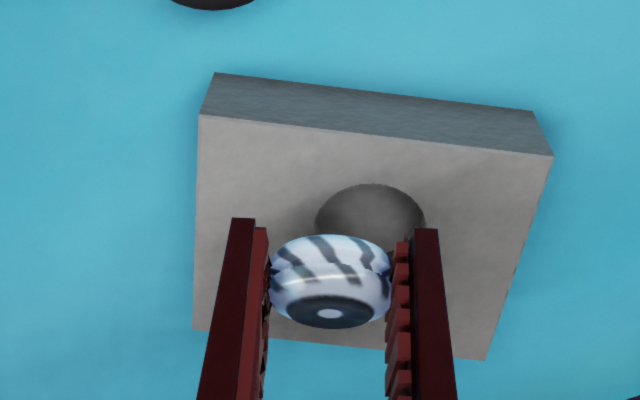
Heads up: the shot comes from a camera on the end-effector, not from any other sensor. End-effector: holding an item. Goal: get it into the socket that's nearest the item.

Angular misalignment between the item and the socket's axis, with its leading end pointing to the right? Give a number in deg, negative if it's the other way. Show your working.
Leading end at (332, 252)
10 mm back along its center line: (330, 303)
If it were straight, that would be at (331, 287)
The difference has a component of 2.0 px to the left
At about 5.74 px/mm, that's 2.0 / 5.74 = 0.3 mm
Its rear end leans asin(0.3 / 10) = 2° that way, so its leading end points to the right
Final answer: 2

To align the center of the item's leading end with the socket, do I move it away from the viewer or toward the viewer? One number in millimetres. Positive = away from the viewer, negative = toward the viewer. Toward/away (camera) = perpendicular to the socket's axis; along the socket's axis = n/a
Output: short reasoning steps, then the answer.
Leading end at (332, 252), socket at (369, 231)
Gap along the axis ≈ 18.9 mm
Pushed straight in, it lands at (333, 196)
Its miss has a component of 35.1 px toward the viewer
Scale that way ≈ 3.97 px/mm
Offset = 35.1 / 3.97 = 8.8 mm
Final answer: 8.8

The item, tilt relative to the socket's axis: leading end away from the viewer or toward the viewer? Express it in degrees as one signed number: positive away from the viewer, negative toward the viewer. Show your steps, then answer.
Leading end at (332, 252)
10 mm back along its center line: (330, 303)
If it were straight, that would be at (331, 287)
The difference has a component of 19.7 px away from the viewer
At about 4.39 px/mm, that's 19.7 / 4.39 = 4.5 mm
Its rear end leans asin(4.5 / 10) = 27° that way, so its leading end points toward the viewer
Final answer: -27
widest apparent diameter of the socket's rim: 113 px
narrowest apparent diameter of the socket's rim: 91 px
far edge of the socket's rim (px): (369, 275)
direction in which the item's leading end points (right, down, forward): [0.04, -0.86, 0.50]
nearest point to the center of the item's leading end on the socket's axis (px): (372, 289)
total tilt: 27 degrees
